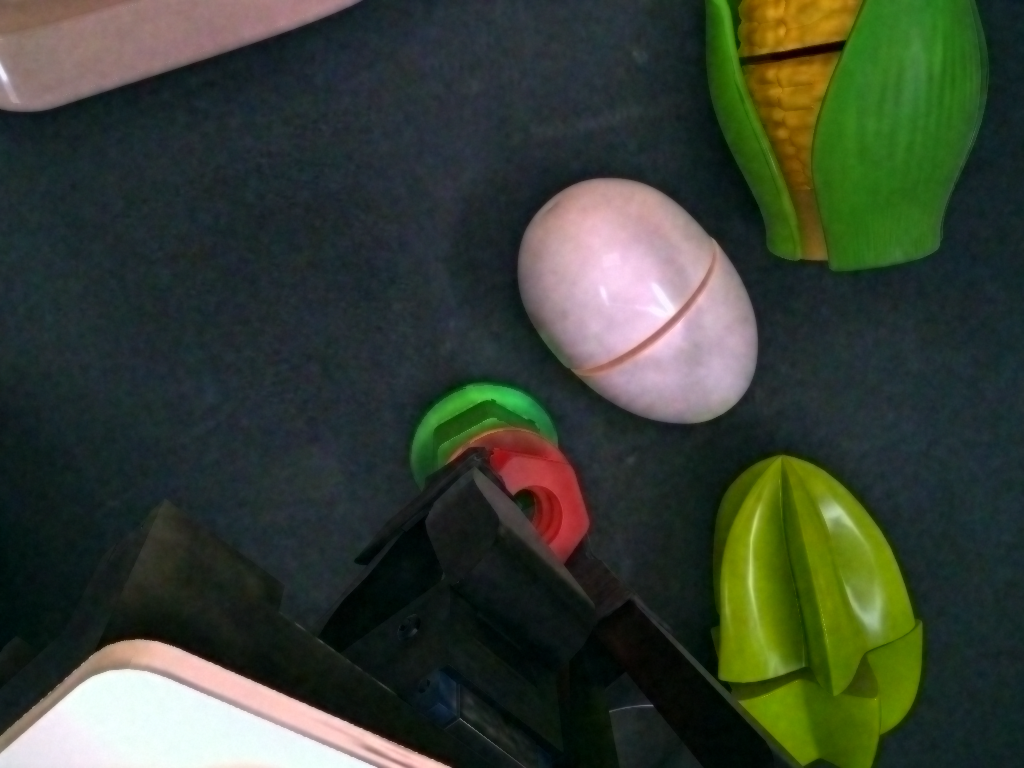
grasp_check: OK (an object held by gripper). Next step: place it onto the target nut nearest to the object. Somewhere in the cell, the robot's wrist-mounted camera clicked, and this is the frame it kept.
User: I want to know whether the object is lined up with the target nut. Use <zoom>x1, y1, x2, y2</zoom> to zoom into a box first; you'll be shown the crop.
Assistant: <zoom>370, 390, 680, 700</zoom>
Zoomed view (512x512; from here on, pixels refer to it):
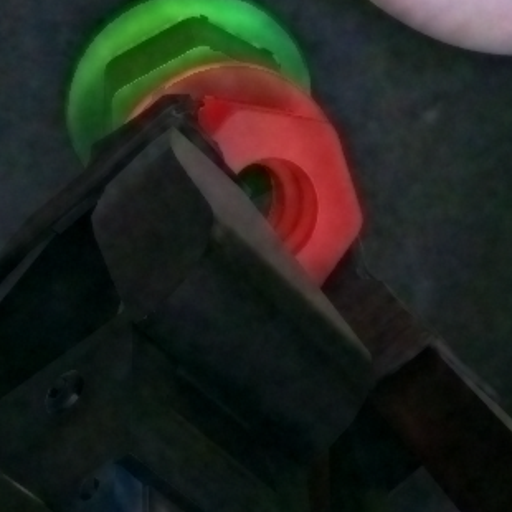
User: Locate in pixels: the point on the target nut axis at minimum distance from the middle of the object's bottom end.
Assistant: [210, 177]
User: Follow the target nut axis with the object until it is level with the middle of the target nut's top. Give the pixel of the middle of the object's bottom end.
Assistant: [210, 158]
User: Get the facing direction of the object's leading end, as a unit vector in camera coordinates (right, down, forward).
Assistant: [-0.44, -0.04, 0.90]
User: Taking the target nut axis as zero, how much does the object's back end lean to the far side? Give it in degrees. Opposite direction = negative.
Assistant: -12
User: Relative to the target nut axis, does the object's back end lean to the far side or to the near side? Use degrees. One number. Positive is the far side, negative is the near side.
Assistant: -12
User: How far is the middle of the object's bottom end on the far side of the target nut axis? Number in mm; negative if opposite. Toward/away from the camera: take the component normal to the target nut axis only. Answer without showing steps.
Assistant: 3
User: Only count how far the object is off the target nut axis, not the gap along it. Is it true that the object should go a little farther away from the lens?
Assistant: No
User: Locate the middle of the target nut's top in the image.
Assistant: [199, 141]
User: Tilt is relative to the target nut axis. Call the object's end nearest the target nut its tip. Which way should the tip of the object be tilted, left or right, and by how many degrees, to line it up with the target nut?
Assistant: Right, 22 degrees
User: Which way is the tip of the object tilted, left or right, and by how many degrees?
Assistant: Left, 22 degrees
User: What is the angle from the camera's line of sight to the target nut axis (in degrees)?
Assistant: 27
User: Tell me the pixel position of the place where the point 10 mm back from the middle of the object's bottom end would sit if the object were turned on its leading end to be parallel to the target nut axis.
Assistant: [234, 234]
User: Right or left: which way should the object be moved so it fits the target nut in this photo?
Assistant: left
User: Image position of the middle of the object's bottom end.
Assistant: [222, 196]
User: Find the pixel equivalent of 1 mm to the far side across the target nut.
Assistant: 6.8
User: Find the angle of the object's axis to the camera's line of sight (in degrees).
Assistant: 27
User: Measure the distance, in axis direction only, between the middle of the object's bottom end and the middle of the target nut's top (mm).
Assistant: 11
